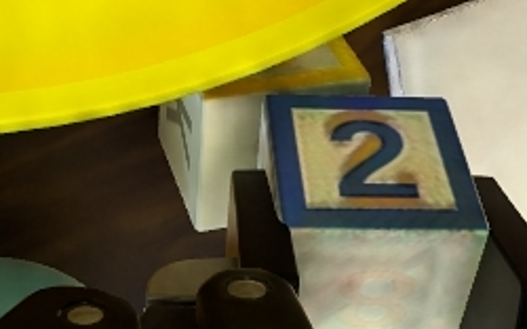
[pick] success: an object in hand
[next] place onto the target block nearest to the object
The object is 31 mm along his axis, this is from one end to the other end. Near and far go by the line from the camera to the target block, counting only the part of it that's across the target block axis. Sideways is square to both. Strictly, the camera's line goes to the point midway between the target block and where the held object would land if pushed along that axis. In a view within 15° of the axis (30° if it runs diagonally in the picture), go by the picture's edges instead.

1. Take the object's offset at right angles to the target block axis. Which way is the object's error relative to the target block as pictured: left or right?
Right

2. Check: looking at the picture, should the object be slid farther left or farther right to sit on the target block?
Farther left

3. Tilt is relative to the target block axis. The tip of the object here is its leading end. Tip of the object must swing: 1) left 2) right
1

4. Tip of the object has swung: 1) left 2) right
2

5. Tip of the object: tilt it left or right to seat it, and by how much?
Left by 14°
